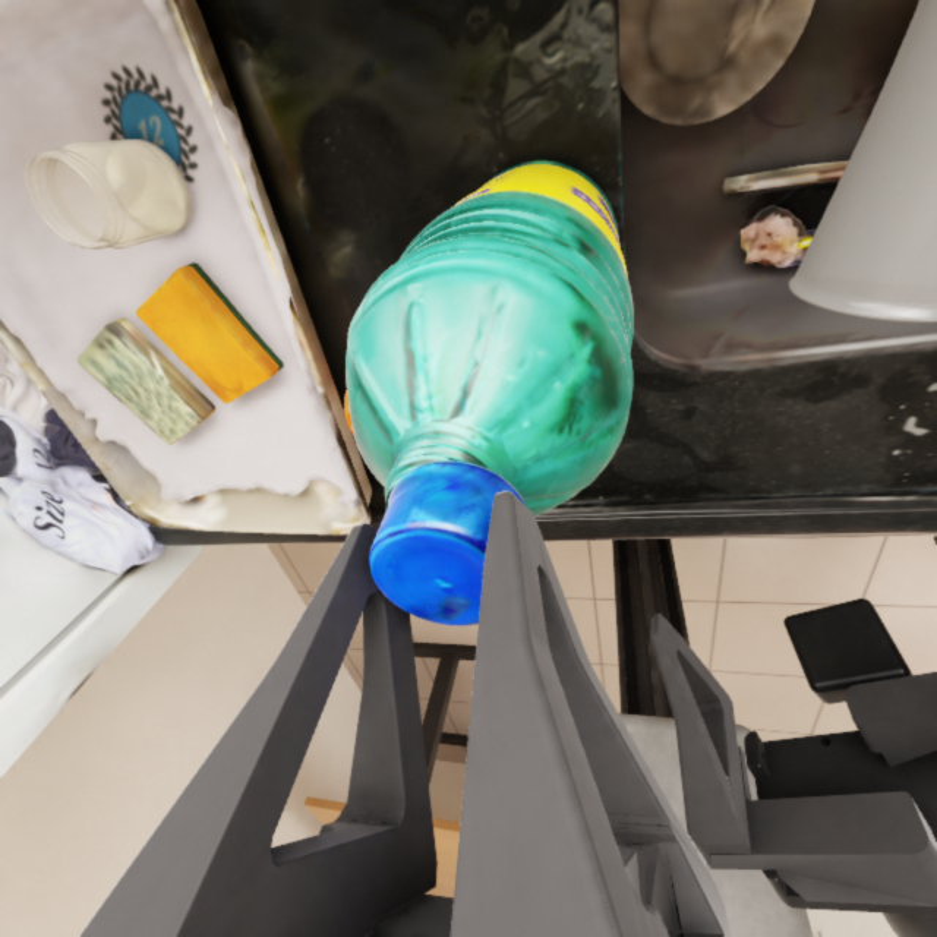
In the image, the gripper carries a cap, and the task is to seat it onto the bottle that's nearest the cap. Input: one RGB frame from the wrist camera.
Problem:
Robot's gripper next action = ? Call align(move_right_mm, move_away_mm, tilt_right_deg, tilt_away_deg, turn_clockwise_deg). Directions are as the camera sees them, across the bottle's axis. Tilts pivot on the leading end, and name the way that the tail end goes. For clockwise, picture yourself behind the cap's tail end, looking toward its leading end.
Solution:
align(-5.6, 4.8, -1, 0, 0)

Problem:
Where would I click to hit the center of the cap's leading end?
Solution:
[459, 516]

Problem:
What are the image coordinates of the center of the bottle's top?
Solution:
[435, 517]

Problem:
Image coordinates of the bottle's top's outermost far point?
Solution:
[424, 551]

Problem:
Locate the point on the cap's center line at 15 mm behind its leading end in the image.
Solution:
[445, 563]

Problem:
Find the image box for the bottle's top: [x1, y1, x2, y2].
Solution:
[383, 474, 488, 555]

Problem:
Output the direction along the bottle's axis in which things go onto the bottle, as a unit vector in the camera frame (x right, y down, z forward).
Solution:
[0.20, -0.59, 0.78]

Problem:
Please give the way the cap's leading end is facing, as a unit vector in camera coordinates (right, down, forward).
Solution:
[0.19, -0.59, 0.78]

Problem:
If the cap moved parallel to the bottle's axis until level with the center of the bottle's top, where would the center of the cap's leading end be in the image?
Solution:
[461, 512]

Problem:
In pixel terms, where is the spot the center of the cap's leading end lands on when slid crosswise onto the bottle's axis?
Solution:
[433, 522]
